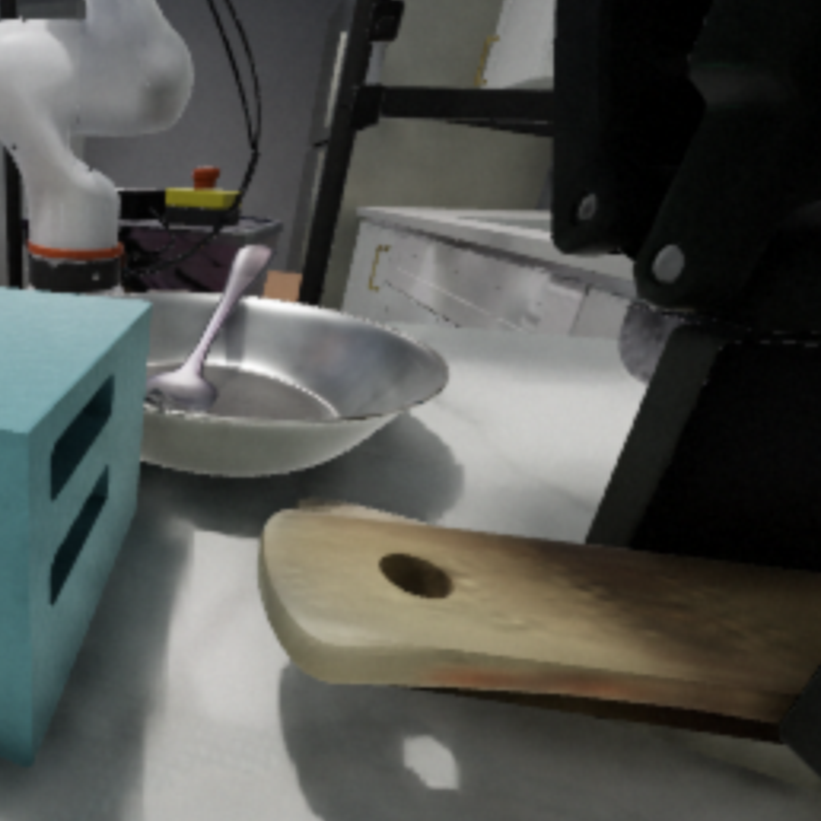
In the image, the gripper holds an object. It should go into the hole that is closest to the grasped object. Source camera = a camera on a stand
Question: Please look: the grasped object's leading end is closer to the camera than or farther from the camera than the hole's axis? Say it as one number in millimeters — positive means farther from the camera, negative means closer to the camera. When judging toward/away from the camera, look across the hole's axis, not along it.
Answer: 2.5
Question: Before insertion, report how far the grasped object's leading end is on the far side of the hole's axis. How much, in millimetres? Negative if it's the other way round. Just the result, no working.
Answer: 2.5
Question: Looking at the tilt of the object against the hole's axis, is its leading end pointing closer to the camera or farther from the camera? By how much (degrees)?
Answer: 5° closer
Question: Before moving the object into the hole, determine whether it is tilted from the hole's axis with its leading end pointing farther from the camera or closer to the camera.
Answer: closer
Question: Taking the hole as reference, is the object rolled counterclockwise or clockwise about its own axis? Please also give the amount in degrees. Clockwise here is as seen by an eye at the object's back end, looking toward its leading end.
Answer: 0°
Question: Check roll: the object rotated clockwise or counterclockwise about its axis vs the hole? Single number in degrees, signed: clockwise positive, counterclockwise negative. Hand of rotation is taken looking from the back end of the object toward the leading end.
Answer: 0
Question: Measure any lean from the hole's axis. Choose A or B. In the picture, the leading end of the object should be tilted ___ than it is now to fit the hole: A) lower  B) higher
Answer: B
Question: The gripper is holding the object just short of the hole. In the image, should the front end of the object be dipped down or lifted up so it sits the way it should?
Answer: up
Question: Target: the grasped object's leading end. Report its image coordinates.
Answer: (259, 577)
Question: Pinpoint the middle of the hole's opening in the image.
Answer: (83, 525)
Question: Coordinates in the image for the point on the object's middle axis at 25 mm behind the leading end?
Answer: (460, 605)
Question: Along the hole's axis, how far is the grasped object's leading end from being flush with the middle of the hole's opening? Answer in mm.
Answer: 26.0 mm
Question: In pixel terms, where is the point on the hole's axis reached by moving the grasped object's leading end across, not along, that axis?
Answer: (262, 569)
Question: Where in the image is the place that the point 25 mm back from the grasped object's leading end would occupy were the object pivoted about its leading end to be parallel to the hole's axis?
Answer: (469, 629)
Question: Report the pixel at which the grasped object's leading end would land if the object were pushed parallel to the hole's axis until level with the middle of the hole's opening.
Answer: (85, 533)
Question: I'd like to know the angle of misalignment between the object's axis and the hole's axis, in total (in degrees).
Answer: 8
